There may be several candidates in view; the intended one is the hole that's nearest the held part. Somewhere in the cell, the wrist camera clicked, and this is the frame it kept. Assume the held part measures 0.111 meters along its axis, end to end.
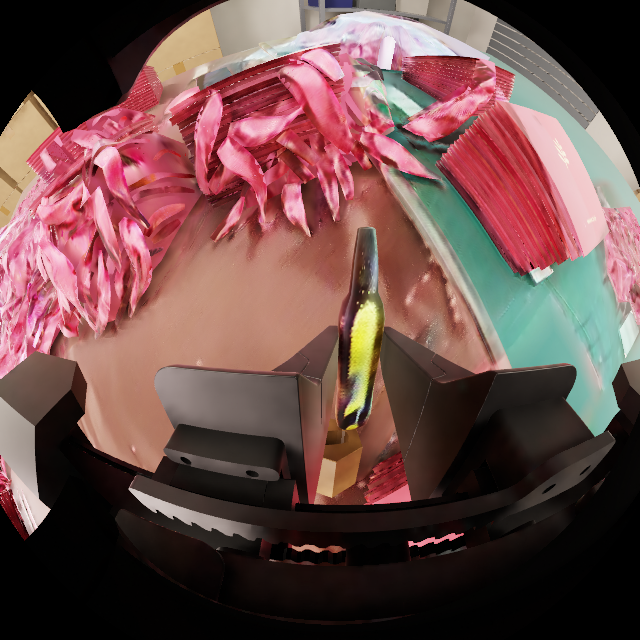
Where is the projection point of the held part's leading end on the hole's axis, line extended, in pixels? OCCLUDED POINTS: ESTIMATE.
(331, 433)
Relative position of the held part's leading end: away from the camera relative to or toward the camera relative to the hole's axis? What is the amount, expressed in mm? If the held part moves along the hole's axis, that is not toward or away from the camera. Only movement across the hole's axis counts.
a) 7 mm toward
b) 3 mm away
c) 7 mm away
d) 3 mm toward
c
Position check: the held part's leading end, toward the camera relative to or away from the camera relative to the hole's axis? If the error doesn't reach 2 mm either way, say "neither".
Away
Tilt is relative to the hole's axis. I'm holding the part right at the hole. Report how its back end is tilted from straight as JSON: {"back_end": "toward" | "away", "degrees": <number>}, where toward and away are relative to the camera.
{"back_end": "toward", "degrees": 14}
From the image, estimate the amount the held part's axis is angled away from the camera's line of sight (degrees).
34 degrees
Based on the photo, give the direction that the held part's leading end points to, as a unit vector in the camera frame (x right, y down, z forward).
[0.02, 0.85, 0.53]
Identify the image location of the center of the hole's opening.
(331, 437)
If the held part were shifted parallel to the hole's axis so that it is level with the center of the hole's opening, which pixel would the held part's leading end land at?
(350, 430)
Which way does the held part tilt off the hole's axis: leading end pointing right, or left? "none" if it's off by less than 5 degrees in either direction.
none
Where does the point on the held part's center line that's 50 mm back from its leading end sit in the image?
(358, 365)
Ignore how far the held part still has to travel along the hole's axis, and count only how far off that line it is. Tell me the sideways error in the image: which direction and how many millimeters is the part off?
Right, 11 mm
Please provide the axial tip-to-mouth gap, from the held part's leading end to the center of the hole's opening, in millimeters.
3 mm
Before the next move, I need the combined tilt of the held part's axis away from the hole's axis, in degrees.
14 degrees
